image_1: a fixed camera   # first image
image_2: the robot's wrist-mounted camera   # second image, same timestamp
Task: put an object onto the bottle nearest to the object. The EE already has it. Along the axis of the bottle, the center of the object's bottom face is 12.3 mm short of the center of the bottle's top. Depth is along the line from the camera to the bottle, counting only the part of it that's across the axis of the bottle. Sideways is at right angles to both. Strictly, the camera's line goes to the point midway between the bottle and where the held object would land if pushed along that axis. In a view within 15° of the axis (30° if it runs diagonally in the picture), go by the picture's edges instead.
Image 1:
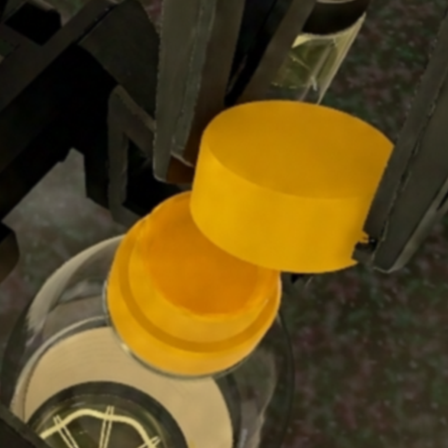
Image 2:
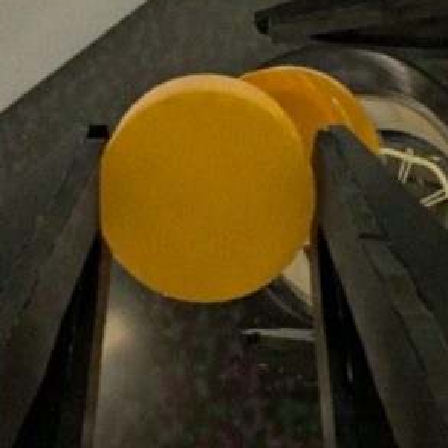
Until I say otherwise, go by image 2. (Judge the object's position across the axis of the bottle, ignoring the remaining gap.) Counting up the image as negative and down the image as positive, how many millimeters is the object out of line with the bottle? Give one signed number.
+8.5 mm
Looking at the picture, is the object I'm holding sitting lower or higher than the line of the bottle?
lower
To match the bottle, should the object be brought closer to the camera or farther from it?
Closer
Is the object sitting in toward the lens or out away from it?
out
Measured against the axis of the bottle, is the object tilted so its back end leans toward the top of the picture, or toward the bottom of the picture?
Down
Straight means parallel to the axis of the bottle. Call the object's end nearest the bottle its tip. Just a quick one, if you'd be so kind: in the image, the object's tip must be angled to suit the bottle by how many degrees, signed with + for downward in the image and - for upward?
+12°
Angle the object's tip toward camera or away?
toward
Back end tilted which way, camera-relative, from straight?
Toward the camera.
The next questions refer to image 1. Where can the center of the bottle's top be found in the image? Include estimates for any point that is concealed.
(209,252)
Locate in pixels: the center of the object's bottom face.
(282,215)
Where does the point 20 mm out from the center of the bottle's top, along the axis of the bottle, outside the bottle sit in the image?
(237,195)
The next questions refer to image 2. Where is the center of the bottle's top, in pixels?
(269,142)
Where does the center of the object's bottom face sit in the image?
(206,172)
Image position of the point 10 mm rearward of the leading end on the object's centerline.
(205,192)
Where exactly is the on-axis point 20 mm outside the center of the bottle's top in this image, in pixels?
(237,119)
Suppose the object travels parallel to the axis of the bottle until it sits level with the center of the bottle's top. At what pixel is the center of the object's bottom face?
(229,181)
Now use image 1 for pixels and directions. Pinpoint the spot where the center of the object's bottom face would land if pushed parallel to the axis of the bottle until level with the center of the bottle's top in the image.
(261,248)
